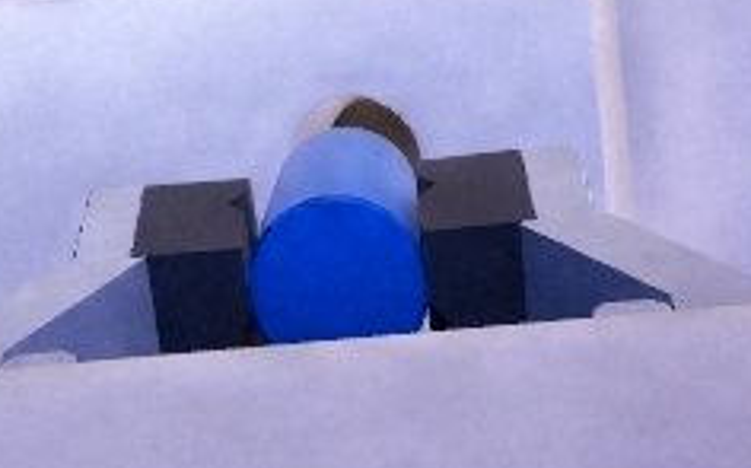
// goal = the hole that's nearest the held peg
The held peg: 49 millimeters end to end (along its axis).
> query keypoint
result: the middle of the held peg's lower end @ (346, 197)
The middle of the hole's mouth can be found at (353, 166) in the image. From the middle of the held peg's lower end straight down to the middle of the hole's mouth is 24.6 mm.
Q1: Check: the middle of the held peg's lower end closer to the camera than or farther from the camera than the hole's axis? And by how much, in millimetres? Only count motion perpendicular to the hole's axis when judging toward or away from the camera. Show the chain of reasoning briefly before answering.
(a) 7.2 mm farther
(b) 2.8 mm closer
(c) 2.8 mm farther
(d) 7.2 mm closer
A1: Leading end at (346, 197), hole at (353, 166)
Gap along the axis ≈ 24.6 mm
Pushed straight in, it lands at (414, 175)
Its miss has a component of 55.9 px closer to the camera
Scale that way ≈ 7.78 px/mm
Offset = 55.9 / 7.78 = 7.2 mm
So: d
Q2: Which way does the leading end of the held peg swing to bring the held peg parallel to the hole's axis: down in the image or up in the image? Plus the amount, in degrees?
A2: 8 degrees down
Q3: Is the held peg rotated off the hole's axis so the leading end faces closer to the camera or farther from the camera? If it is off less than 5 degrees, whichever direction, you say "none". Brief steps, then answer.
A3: Leading end at (346, 197)
30 mm back along its center line: (341, 246)
If it were straight, that would be at (240, 231)
The difference has a component of 85.5 px closer to the camera
At about 9.78 px/mm, that's 85.5 / 9.78 = 8.7 mm
Its back end leans asin(8.7 / 30) = 17° that way, so its leading end points farther from the camera
So: Farther
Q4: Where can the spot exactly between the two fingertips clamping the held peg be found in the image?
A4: (339, 231)
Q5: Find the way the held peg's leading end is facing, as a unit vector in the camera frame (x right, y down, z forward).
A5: [0.07, -0.10, 0.99]
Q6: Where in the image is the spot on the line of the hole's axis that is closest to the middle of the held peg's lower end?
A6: (279, 187)
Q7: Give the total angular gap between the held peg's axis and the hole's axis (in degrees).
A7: 19
